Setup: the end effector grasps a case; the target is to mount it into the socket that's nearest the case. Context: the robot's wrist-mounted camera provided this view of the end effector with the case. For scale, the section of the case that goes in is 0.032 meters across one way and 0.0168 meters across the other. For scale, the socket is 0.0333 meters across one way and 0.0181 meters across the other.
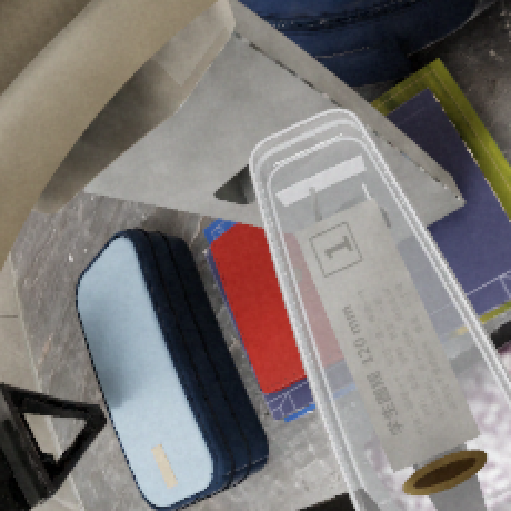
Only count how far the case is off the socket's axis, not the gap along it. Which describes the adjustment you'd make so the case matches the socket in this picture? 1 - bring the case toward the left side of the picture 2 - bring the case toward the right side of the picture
1
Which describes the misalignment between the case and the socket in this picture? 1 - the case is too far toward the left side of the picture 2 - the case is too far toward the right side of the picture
2
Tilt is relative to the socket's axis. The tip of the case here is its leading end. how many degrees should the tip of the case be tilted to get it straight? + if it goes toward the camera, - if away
+3°
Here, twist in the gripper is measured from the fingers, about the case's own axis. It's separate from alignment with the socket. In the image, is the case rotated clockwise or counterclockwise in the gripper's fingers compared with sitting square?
clockwise
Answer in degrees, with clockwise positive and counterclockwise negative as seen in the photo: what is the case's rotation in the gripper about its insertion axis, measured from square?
+10°
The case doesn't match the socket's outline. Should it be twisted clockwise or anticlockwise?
anticlockwise
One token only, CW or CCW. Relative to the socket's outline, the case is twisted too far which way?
CW
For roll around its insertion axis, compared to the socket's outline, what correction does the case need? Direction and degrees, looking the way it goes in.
Counterclockwise 21°
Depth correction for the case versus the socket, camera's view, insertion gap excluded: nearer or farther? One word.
farther
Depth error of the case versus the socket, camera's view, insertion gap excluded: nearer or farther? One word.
nearer
